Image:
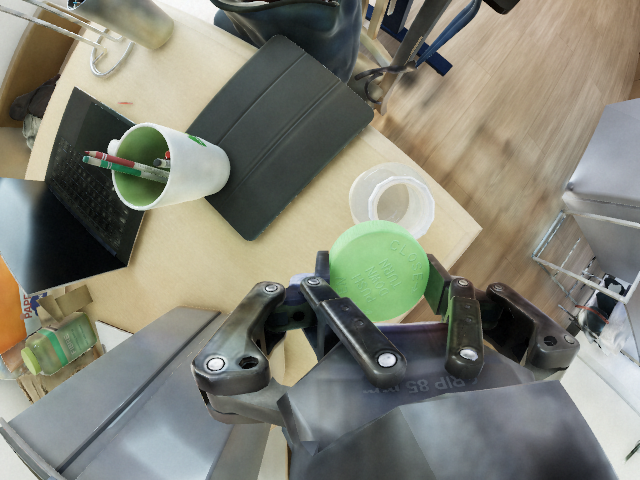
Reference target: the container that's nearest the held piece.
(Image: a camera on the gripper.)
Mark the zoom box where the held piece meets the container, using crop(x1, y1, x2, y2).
crop(210, 120, 470, 380)
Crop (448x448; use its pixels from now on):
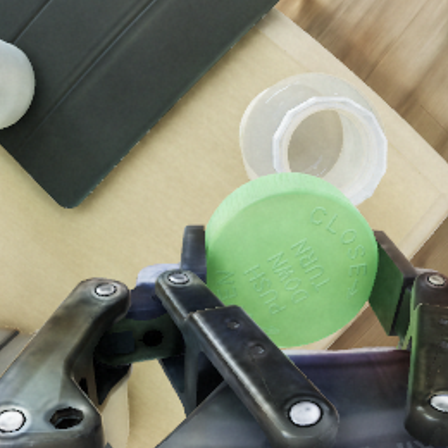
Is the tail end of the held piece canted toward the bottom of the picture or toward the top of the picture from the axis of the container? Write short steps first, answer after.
Leading end at [284, 251]
10 mm back along its center line: [288, 264]
If it were straight, that would be at [287, 260]
The difference has a component of 4.4 px toward the bottom of the picture
At about 2.81 px/mm, that's 4.4 / 2.81 = 1.6 mm
Its tail end leans asin(1.6 / 10) = 9° that way, so its leading end points toward the top of the picture
Answer: Down
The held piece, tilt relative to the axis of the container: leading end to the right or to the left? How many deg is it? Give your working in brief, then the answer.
Leading end at [284, 251]
10 mm back along its center line: [288, 264]
If it were straight, that would be at [287, 260]
The difference has a component of 1.8 px to the right
At about 2.92 px/mm, that's 1.8 / 2.92 = 0.6 mm
Its tail end leans asin(0.6 / 10) = 3° that way, so its leading end points to the left
Answer: Left, 3 deg
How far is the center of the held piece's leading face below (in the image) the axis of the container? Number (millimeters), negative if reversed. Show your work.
Leading end at [284, 251], container at [332, 154]
Gap along the axis ≈ 47.7 mm
Pushed straight on, it lands at [273, 220]
Its miss has a component of 67.3 px toward the bottom of the picture
Scale that way ≈ 2.2 px/mm
Offset = 67.3 / 2.2 = 30.6 mm
Answer: 30.6
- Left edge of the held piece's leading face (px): [201, 252]
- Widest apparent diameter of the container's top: 117 px
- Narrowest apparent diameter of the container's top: 111 px
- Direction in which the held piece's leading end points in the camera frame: [0.03, -0.35, 0.93]
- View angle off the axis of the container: 13 deg
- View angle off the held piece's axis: 28 deg
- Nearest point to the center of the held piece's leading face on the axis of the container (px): [360, 168]
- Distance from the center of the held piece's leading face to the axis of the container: 40.2 mm
